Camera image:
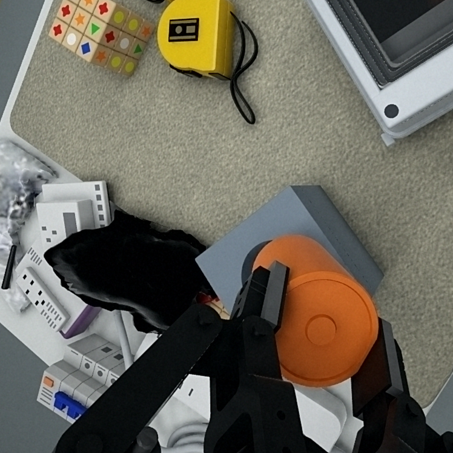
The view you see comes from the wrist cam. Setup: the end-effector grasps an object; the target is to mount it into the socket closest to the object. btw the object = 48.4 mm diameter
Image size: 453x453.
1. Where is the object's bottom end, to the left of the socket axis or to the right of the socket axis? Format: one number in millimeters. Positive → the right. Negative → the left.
22.5
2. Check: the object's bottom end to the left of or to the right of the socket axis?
Right
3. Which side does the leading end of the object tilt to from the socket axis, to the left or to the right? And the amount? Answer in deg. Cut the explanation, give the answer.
Left, 26.3°
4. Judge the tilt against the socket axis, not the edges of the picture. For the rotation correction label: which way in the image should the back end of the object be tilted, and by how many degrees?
Left, 26.3°
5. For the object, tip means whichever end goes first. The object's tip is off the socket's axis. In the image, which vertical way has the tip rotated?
Up
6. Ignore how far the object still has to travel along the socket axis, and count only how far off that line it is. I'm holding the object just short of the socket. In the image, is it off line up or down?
up
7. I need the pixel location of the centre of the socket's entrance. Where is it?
[276, 278]
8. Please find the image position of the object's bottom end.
[292, 274]
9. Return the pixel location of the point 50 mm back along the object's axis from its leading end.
[307, 304]
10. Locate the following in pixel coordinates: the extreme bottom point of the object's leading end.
[292, 314]
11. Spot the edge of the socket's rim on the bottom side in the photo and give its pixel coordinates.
[276, 317]
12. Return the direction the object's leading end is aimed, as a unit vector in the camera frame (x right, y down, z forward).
[-0.12, -0.08, 0.99]
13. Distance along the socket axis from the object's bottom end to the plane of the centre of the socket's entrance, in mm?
32.6 mm
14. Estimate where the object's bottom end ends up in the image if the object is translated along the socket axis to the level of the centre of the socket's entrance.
[308, 264]
